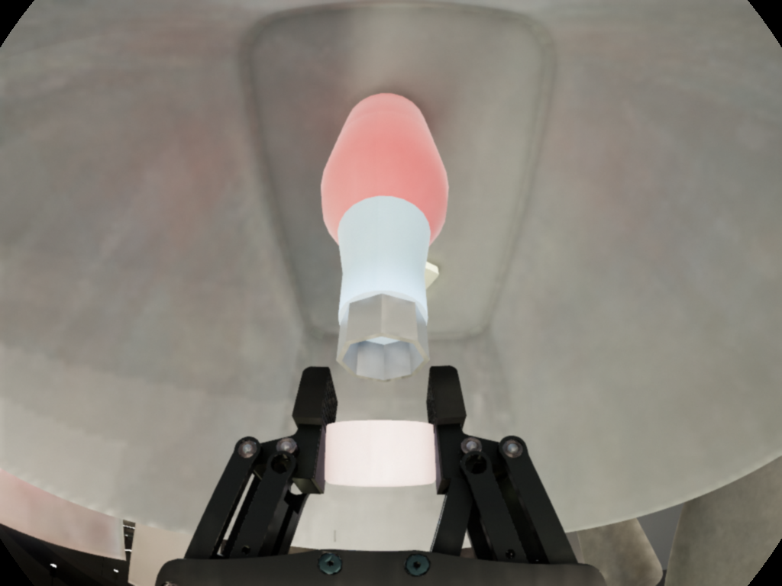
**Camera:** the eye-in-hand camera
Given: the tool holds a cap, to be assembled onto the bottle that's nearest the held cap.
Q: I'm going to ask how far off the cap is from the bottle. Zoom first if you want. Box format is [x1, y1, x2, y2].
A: [270, 290, 530, 550]
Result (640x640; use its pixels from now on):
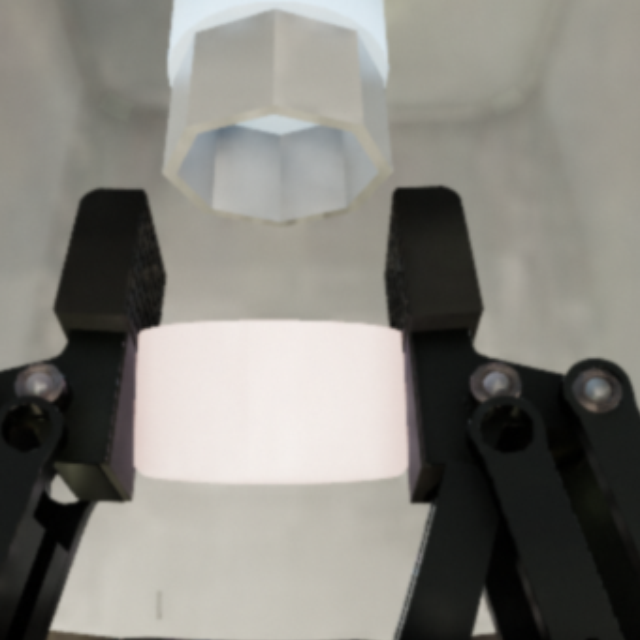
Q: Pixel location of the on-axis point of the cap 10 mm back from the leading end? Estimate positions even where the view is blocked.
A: (271, 426)
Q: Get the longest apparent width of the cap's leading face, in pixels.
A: 266
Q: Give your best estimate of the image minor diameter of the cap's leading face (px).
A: 35
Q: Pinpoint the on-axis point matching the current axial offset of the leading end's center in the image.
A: (276, 292)
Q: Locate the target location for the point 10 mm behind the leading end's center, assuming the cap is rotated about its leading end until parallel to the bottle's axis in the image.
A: (270, 423)
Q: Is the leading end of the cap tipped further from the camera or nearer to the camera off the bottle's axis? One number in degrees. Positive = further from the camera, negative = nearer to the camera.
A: -12
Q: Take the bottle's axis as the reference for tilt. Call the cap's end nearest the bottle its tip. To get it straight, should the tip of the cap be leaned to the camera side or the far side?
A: Lean it 12° to the far side.
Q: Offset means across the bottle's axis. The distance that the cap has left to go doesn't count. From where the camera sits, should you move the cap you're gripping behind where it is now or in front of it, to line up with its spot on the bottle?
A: In front
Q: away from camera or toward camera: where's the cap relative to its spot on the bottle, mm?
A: away from camera, 14.4 mm
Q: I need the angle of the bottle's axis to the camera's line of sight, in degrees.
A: 58
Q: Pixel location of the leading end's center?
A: (270, 340)
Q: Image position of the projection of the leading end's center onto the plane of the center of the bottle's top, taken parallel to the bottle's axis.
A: (271, 234)
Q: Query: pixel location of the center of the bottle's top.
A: (277, 173)
